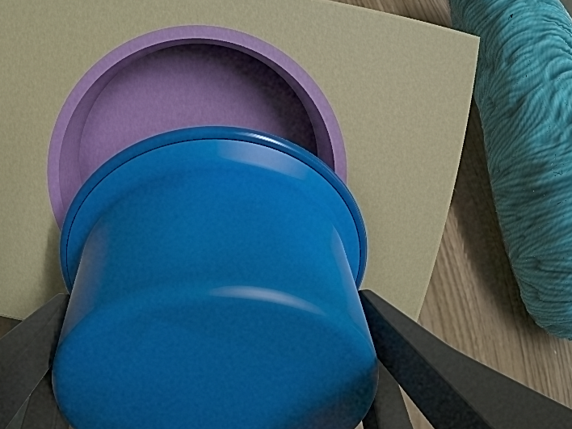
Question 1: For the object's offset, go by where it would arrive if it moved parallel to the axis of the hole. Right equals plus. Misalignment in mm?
6 mm

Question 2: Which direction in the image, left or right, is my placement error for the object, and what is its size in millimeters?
Right, 6 mm

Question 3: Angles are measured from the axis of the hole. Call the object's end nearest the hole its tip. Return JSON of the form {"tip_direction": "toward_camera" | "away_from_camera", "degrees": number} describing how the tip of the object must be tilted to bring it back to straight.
{"tip_direction": "away_from_camera", "degrees": 15.0}

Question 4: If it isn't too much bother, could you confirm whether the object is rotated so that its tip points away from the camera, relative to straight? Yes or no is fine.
No

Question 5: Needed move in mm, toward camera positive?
19 mm
